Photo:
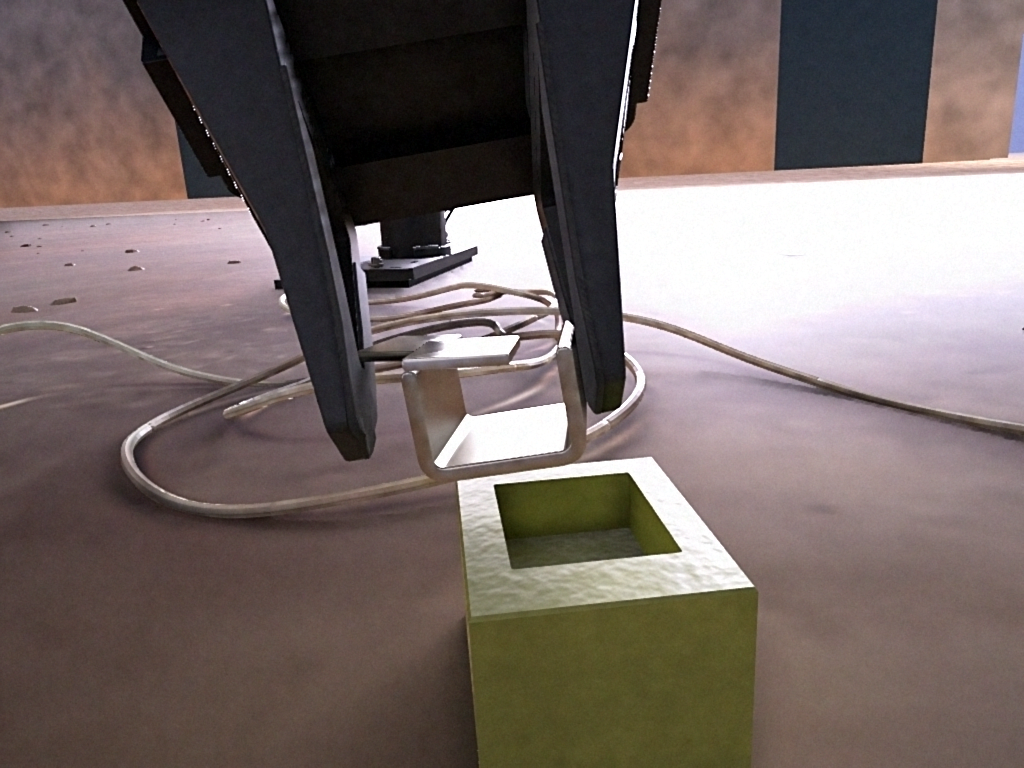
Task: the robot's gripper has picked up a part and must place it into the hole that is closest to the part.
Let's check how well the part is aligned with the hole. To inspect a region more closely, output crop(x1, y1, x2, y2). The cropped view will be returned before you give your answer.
crop(280, 210, 830, 760)
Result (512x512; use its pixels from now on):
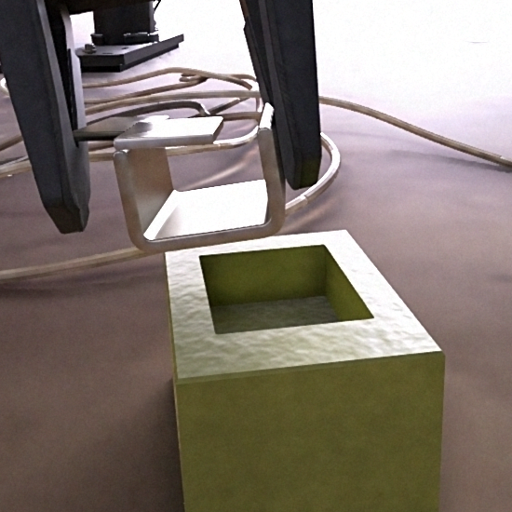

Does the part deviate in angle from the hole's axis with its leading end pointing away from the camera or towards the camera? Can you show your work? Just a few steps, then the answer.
If it were straight, the part would be seen about 69° from end-on
It's seen about 75° from end-on
Its tail end leans 75 - 69 = 6° away from the camera, so its leading end points towards the camera
So: Towards

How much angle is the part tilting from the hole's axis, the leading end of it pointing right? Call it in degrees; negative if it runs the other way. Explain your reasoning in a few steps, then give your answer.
Leading end at (218, 219)
20 mm back along its center line: (199, 113)
If it were straight, that would be at (213, 113)
The difference has a component of 14.3 px left
At about 5.61 px/mm, that's 14.3 / 5.61 = 2.5 mm
Its tail end leans asin(2.5 / 20) = 7° that way, so its leading end points right
So: +7

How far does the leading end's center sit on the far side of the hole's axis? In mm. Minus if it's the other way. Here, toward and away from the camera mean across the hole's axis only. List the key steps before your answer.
Leading end at (218, 219), hole at (277, 283)
Gap along the axis ≈ 13.1 mm
Pushed straight in, it lands at (222, 283)
Its miss has a component of 1.4 px away from the camera
Scale that way ≈ 2.34 px/mm
Offset = 1.4 / 2.34 = 0.6 mm
So: +0.6

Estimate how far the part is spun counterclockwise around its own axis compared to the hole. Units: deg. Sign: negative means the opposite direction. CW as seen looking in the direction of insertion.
-11

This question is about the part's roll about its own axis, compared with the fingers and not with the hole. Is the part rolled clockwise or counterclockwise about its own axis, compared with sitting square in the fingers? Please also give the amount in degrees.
10° clockwise

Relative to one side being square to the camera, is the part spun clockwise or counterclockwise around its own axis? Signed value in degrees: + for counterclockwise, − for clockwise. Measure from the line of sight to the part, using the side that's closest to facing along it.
-8

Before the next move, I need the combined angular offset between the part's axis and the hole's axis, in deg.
9
